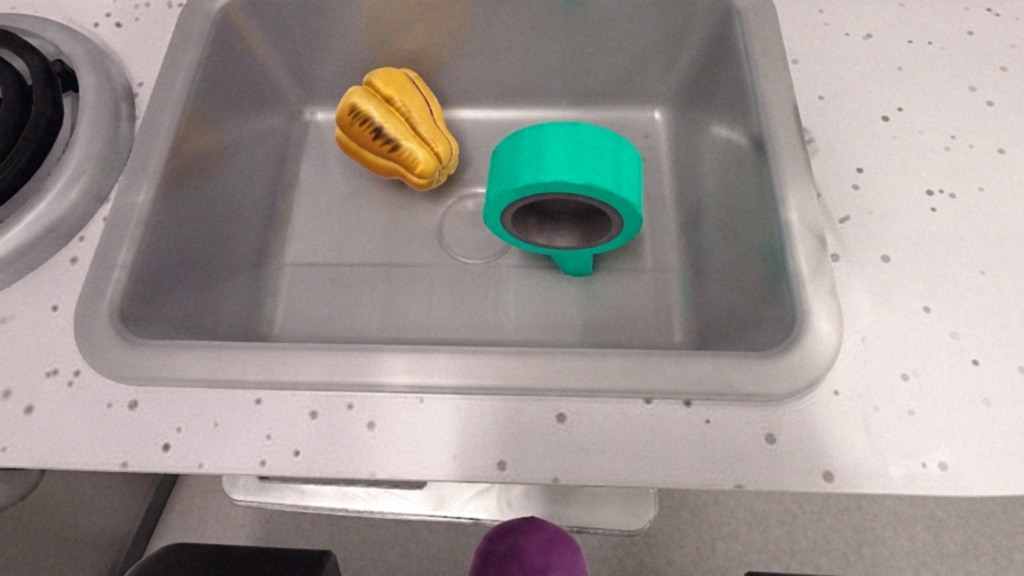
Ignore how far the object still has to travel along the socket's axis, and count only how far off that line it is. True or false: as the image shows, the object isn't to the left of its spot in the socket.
False
